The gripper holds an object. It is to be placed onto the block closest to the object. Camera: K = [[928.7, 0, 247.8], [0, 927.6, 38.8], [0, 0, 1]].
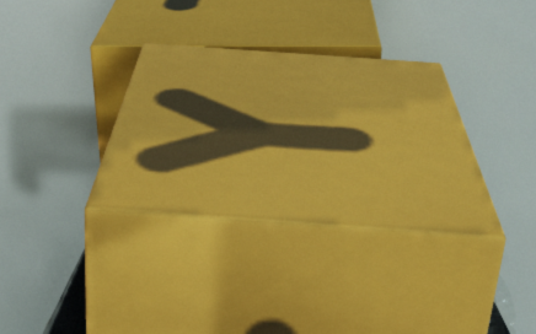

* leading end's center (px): (281, 180)
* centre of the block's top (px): (237, 174)
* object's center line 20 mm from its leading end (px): (280, 248)
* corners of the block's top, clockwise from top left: (88, 44), (383, 45), (373, 292), (109, 288)
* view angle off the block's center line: 30°
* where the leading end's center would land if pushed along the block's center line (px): (281, 174)

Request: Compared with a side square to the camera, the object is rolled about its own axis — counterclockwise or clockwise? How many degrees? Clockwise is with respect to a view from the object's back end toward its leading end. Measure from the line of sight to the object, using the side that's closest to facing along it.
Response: clockwise, 4°

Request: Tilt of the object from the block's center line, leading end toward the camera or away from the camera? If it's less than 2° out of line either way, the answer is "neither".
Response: neither

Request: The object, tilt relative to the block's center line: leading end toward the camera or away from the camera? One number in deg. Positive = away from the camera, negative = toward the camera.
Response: -1

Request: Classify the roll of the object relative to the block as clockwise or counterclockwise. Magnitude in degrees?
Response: clockwise, 4°

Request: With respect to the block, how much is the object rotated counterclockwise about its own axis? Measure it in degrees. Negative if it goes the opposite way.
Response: -4

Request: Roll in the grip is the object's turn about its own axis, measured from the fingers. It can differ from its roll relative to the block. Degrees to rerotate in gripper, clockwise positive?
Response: -5°

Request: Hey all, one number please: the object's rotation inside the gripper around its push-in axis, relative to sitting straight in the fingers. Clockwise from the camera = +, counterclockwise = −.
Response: 5°
